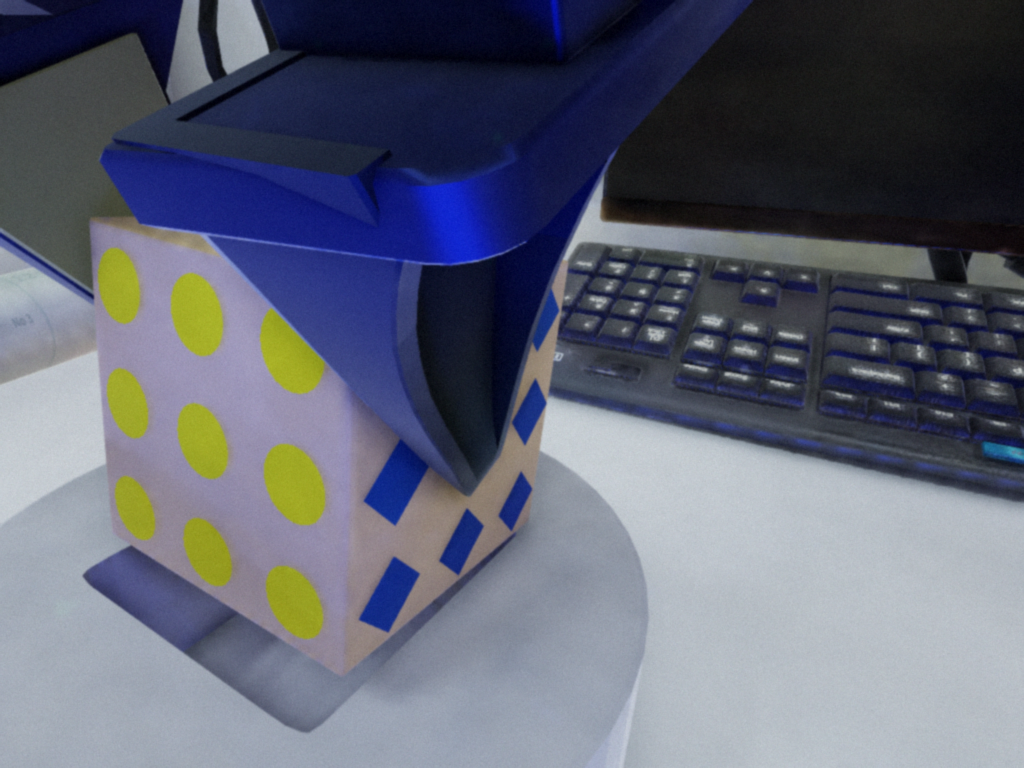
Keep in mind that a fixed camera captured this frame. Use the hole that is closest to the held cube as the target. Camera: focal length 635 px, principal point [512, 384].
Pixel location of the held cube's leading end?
[338, 530]

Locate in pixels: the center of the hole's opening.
[316, 549]

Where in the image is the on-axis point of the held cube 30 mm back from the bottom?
[344, 389]

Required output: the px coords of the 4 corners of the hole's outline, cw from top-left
[74, 574], [322, 445], [523, 528], [306, 741]

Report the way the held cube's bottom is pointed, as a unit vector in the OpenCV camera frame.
[-0.12, 0.94, 0.33]

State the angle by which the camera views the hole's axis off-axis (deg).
53 deg

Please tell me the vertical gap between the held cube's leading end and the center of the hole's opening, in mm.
4 mm

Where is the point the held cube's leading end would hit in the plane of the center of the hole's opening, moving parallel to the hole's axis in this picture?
[339, 547]

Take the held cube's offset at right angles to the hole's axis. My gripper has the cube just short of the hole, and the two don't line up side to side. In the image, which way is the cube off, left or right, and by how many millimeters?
Right, 4 mm

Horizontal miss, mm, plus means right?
4 mm

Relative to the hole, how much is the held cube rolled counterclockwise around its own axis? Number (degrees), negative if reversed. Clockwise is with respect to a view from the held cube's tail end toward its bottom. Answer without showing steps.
1

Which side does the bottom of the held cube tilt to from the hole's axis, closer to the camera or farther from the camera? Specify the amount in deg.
closer, 3 deg

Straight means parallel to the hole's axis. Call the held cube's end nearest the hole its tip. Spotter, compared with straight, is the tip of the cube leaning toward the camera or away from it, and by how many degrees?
Toward the camera, 3°

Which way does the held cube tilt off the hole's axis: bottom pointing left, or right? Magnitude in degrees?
left, 5 deg

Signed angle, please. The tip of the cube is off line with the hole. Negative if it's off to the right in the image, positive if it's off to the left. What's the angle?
5°

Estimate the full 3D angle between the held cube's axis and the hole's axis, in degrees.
6 deg
